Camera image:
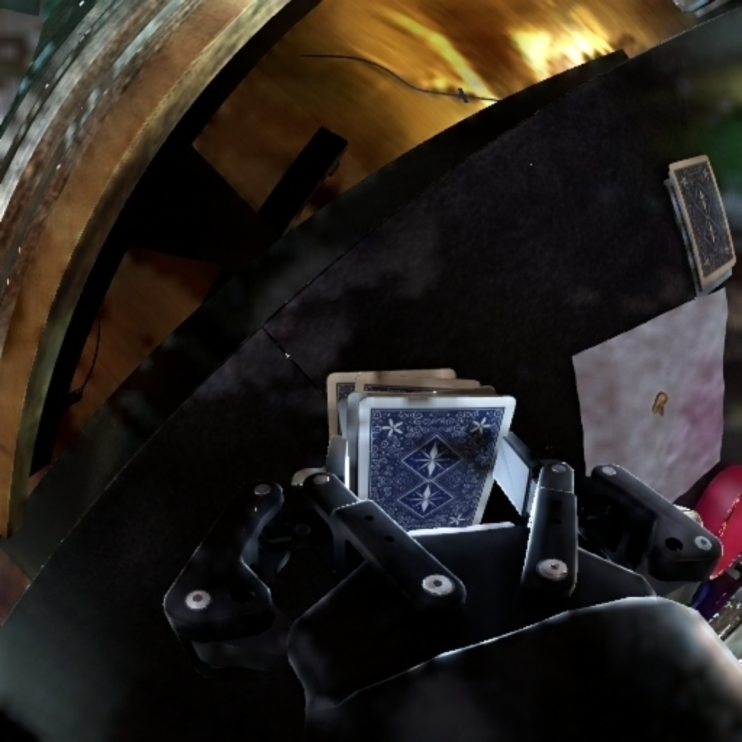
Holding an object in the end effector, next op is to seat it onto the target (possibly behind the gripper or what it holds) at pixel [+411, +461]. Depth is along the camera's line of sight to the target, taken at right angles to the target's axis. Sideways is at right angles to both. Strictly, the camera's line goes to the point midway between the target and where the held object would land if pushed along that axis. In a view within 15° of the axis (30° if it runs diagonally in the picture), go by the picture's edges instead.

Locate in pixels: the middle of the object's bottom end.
(418, 473)
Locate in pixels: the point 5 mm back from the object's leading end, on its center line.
(419, 480)
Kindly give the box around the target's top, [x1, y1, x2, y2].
[344, 372, 482, 531]
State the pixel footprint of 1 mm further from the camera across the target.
1.7
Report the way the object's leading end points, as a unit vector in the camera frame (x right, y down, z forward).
[-0.02, -0.48, 0.88]
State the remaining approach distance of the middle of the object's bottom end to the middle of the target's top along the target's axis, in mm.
21.7 mm
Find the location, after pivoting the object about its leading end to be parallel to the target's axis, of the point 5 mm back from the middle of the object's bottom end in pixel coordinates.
(421, 478)
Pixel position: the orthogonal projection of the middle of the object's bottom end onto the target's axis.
(421, 481)
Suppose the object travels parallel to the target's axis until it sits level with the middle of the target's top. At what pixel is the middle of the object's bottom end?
(408, 454)
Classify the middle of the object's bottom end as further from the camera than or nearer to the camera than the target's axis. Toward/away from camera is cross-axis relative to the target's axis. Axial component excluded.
nearer
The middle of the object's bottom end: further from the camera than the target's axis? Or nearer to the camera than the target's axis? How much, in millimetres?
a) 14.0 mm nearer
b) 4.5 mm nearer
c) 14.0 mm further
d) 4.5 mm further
b
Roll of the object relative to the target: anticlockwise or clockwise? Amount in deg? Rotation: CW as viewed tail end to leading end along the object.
anticlockwise, 6°
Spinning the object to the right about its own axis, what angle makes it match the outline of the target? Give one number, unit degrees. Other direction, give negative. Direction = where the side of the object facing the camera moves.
+6
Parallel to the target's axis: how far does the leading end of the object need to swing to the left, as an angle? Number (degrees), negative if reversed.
+12
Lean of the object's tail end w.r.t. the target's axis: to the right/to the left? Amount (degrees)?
left, 12°
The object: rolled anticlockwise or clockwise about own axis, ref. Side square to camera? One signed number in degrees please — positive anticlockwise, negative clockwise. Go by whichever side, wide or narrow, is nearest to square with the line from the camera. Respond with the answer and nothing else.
-11
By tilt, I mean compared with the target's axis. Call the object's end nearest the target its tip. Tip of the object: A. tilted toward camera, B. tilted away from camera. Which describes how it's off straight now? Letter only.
A
